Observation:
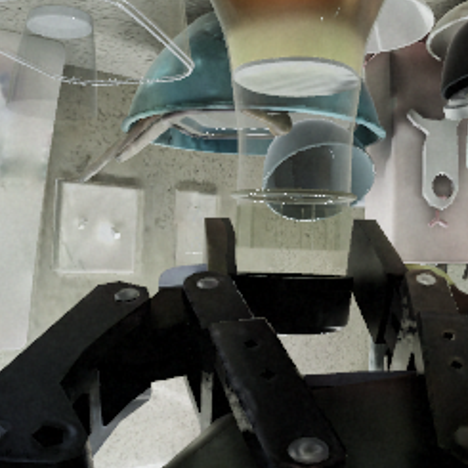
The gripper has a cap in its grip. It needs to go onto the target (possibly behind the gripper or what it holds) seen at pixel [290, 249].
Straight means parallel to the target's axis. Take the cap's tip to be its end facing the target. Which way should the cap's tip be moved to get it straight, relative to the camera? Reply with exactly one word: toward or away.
toward

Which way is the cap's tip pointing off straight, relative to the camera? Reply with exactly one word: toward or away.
away

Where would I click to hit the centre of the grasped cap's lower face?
[288, 274]

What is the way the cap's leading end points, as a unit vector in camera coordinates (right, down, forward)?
[0.05, -0.99, 0.13]

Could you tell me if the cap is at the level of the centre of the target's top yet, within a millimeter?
no

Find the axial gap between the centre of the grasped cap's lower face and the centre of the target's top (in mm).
8

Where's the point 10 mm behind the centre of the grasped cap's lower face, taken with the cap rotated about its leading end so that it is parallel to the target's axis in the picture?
[287, 307]
